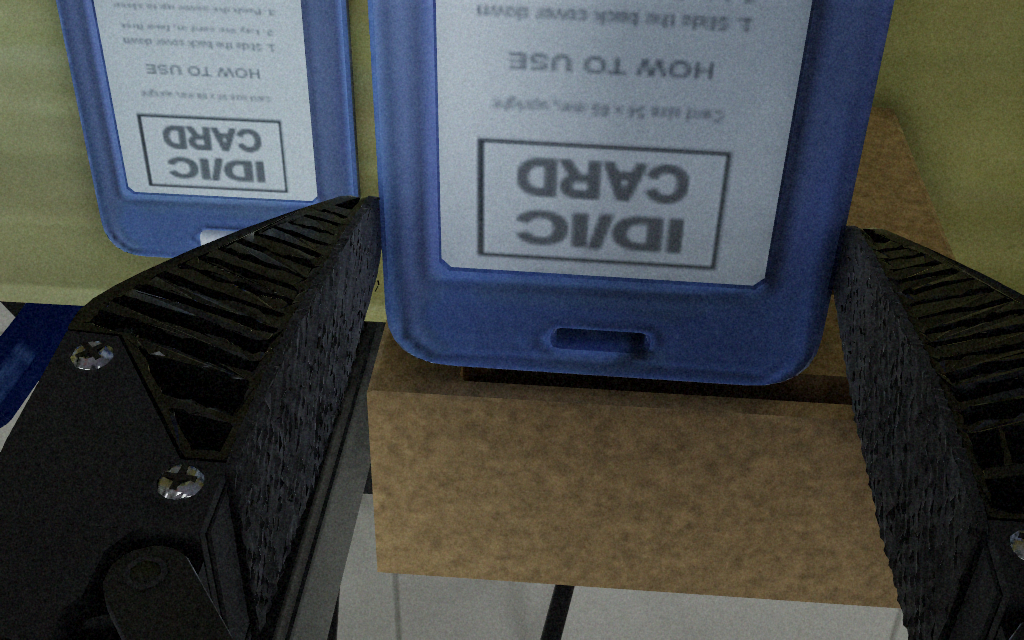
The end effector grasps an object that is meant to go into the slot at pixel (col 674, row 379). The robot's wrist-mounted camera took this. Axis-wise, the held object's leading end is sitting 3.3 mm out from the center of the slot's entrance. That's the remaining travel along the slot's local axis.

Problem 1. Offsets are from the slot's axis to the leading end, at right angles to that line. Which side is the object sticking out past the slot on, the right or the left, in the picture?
left
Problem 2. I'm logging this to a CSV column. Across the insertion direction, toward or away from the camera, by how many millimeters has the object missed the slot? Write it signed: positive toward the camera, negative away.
3.7
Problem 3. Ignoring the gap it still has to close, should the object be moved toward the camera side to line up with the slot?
No
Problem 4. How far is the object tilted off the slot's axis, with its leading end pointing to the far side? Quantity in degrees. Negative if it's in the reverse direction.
2
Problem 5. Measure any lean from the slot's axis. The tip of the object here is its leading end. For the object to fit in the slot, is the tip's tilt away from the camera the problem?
Yes
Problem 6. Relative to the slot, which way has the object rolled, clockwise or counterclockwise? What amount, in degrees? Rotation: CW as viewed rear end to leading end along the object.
clockwise, 1°
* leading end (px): (597, 369)
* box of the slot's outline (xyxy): [458, 353, 894, 407]
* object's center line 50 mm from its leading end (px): (618, 92)
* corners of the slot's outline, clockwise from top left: (463, 353), (886, 379), (894, 407), (458, 380)
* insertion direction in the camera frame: [-0.02, 0.81, 0.58]
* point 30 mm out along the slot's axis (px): (693, 225)
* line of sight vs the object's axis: 51°
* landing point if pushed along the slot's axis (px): (596, 385)
